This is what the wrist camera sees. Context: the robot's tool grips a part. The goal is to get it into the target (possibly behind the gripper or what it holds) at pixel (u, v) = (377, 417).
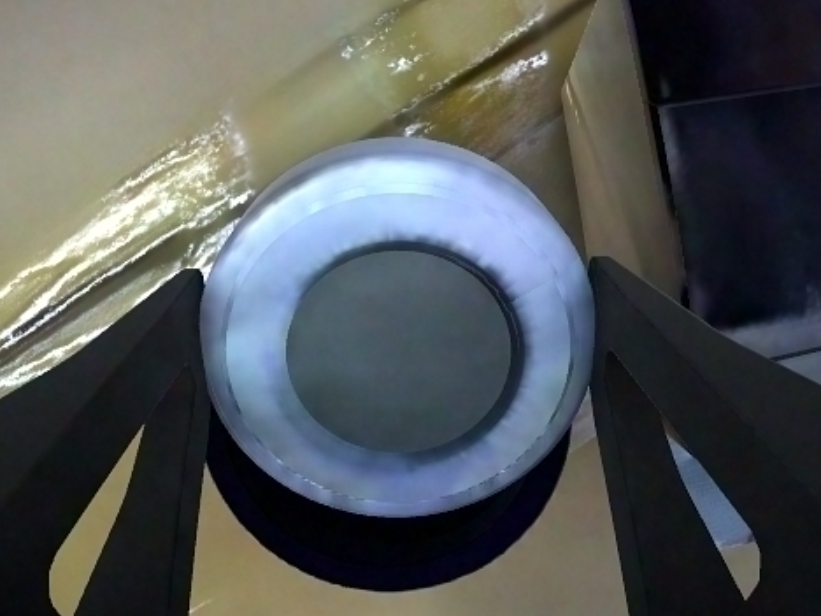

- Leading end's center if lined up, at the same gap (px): [359, 439]
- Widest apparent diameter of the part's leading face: 363 px
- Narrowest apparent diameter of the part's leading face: 334 px
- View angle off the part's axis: 22.7°
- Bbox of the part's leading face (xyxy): [215, 137, 577, 473]
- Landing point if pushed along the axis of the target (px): [409, 313]
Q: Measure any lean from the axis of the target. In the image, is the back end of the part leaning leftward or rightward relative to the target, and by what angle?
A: Rightward, 6.8°
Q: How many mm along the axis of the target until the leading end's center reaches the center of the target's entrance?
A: Unclear when looking along the axis: probably 18 to 34 mm. A look from the side would settle it.
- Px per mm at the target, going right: 5.2
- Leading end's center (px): [397, 320]
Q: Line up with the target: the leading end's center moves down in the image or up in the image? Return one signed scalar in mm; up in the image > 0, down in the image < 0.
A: -20.0
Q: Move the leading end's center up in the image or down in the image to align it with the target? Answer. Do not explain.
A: Down
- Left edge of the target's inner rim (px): [222, 409]
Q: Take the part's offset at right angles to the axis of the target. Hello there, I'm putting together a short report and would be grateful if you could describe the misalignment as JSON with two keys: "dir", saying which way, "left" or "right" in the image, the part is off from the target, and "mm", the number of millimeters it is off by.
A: {"dir": "right", "mm": 6.2}
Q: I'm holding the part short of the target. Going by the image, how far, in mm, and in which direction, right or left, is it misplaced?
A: 6.2 mm, right
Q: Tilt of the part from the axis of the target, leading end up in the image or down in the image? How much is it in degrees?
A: 19.5° up
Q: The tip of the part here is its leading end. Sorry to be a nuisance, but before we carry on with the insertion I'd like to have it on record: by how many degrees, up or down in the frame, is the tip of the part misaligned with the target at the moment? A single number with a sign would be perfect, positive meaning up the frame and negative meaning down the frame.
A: +19.5°
